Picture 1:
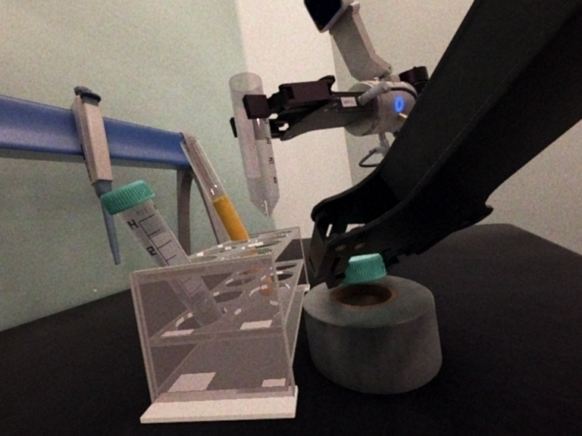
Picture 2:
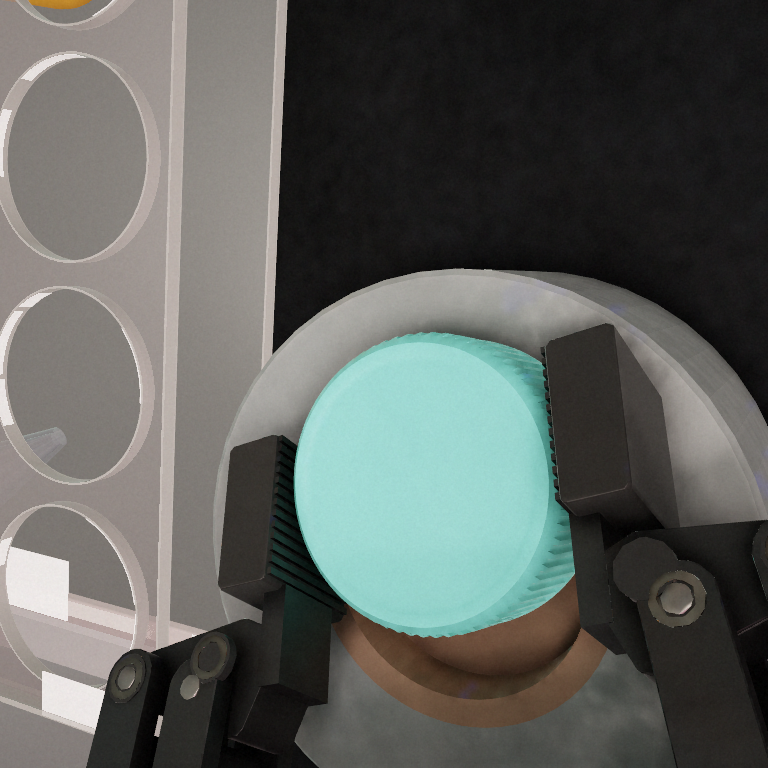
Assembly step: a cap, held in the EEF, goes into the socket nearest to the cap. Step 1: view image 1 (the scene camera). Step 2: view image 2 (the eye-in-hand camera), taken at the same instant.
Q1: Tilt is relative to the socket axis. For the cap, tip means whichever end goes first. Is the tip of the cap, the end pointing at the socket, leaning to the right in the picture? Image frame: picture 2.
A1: Yes

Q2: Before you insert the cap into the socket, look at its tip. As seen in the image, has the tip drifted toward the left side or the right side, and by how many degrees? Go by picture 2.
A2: The right side, 4 degrees

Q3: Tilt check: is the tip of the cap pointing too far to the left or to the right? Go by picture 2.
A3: right

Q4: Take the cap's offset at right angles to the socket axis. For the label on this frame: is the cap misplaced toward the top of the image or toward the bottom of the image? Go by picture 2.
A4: Top

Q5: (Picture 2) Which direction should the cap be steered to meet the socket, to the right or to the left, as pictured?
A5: It should be steered to the left.

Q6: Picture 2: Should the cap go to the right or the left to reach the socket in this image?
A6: The left

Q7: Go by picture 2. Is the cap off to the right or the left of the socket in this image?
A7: The right

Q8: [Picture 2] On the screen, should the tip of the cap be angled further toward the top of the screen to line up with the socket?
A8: Yes
